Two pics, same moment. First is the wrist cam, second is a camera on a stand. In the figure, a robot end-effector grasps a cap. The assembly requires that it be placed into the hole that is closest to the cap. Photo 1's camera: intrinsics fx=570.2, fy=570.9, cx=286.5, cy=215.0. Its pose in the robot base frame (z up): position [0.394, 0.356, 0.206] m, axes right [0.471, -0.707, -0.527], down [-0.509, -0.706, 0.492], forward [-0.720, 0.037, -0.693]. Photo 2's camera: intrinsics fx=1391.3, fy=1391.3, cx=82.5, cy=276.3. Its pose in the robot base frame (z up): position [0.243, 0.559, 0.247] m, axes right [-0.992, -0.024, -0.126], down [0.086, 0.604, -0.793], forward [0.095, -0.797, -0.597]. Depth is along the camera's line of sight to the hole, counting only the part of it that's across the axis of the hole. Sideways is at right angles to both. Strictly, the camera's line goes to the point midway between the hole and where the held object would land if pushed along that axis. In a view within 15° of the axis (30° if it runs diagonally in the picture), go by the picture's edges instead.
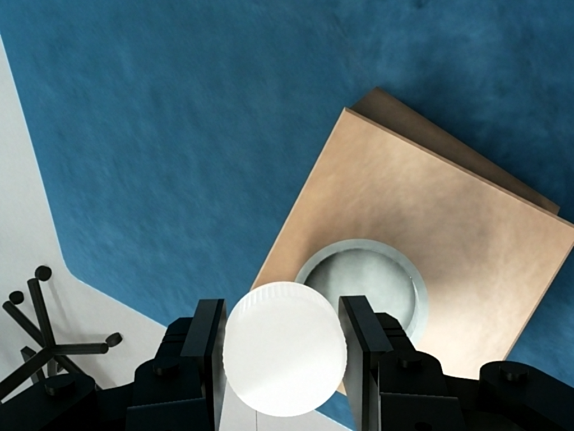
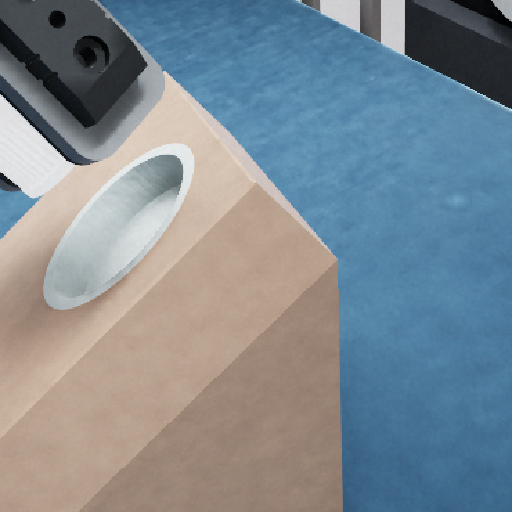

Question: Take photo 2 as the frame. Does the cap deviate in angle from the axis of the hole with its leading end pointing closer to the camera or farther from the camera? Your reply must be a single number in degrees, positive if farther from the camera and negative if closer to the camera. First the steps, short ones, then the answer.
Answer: Leading end at [84, 129]
10 mm back along its center line: [42, 96]
If it were straight, that would be at [45, 94]
The difference has a component of 1.9 px farther from the camera
At about 1.52 px/mm, that's 1.9 / 1.52 = 1.2 mm
Its tail end leans asin(1.2 / 10) = 7° that way, so its leading end points closer to the camera
Answer: -7
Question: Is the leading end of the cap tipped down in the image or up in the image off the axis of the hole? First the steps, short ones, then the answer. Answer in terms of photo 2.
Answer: Leading end at [84, 129]
10 mm back along its center line: [42, 96]
If it were straight, that would be at [45, 94]
The difference has a component of 3.0 px down in the image
At about 5.5 px/mm, that's 3.0 / 5.5 = 0.5 mm
Its tail end leans asin(0.5 / 10) = 3° that way, so its leading end points up in the image
Answer: up
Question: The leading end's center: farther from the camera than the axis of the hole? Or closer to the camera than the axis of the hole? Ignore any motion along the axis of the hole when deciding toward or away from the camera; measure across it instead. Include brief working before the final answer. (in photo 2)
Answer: Photo 2: leading end at [84, 129], hole at [116, 224]
Photo 1: leading end at [283, 339], hole at [358, 307]
Let g be the gap along the axis, d the offset away from photo 2's camera, and s the offset downward in photo 2
s ≈ -9.6 mm
In photo 2 it looks 16.1 mm out along the axis: 0.93 g + 0.37 d + 0.01 s = 16.1
In photo 1 it looks -21.2 mm across the axis (right is positive): 0.89 d + 0.45 s = -21.2
Solving: g = 25.0 mm, d = -19.0 mm
Answer: closer
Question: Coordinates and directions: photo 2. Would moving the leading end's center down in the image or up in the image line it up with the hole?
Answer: down
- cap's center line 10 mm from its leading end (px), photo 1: [284, 351]
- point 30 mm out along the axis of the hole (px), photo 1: [362, 338]
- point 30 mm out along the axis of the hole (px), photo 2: [9, 131]
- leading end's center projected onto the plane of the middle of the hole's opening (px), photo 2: [176, 212]
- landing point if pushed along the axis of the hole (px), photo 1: [291, 313]
